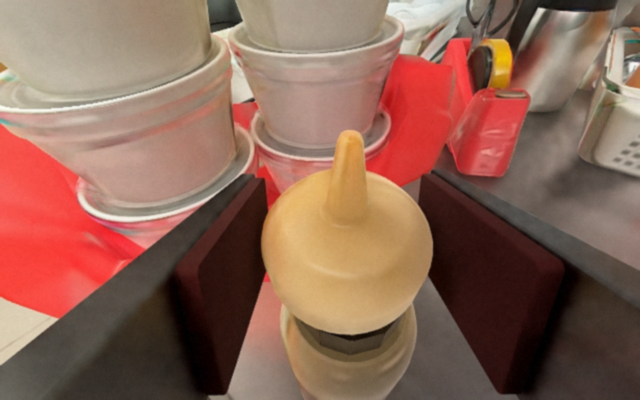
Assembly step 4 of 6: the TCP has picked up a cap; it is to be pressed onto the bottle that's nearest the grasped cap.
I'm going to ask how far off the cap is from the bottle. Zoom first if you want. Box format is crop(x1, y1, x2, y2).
crop(130, 70, 450, 390)
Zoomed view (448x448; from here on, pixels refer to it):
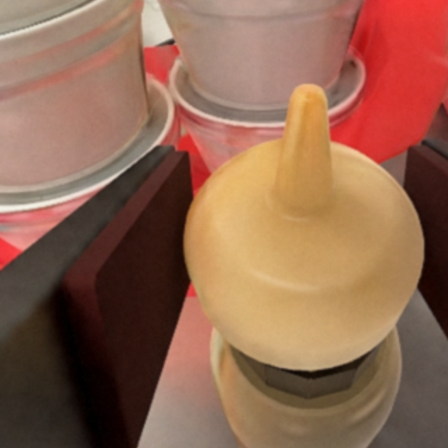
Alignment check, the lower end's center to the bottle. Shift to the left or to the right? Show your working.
Lower end at [299, 259], bottle at [308, 293]
Gap along the axis ≈ 14.0 mm
Pushed straight on, it lands at [297, 293]
Its miss has a component of 10.2 px to the left
Scale that way ≈ 4.38 px/mm
Offset = 10.2 / 4.38 = 2.3 mm
Answer: right
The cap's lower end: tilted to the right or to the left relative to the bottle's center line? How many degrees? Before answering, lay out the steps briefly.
Lower end at [299, 259]
30 mm back along its center line: [305, 155]
If it were straight, that would be at [303, 145]
The difference has a component of 2.2 px to the right
At about 6.92 px/mm, that's 2.2 / 6.92 = 0.3 mm
Its top leans asin(0.3 / 30) = 1° that way, so its lower end points to the left
Answer: left, 1°
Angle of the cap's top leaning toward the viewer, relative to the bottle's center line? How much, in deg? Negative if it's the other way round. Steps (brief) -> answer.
Lower end at [299, 259]
30 mm back along its center line: [305, 155]
If it were straight, that would be at [303, 145]
The difference has a component of 9.2 px toward the viewer
At about 4.47 px/mm, that's 9.2 / 4.47 = 2.1 mm
Its top leans asin(2.1 / 30) = 4° that way, so its lower end points away from the viewer
Answer: +4
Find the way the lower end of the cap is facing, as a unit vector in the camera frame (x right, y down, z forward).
[0.04, 0.65, 0.75]
